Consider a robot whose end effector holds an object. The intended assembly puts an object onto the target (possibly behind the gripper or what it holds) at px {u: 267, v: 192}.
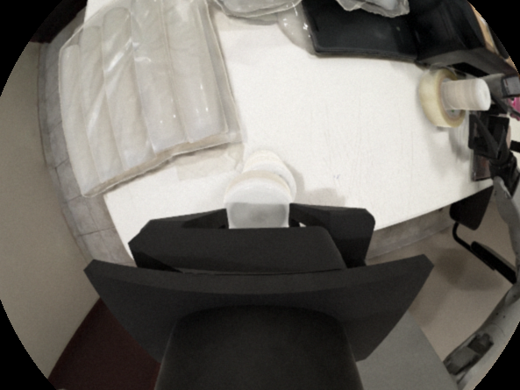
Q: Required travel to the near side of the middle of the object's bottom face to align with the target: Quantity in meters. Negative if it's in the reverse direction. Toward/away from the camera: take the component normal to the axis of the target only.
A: 0.0015

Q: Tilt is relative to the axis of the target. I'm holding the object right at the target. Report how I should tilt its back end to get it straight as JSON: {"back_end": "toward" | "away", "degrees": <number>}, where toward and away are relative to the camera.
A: {"back_end": "toward", "degrees": 15}

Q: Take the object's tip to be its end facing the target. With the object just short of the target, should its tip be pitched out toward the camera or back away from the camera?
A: Back away from the camera
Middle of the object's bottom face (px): x=257, y=199
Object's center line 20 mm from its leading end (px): x=258, y=215
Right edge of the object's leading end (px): x=290, y=197
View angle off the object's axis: 34°
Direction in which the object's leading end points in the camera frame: [-0.03, -0.56, 0.83]

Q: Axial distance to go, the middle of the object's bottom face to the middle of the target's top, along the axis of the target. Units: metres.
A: Can't tell exactly from this far: about 0.0100 to 0.0280 m. A closer look would help.
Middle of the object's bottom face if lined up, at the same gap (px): x=268, y=197
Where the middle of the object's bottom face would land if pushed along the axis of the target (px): x=257, y=194
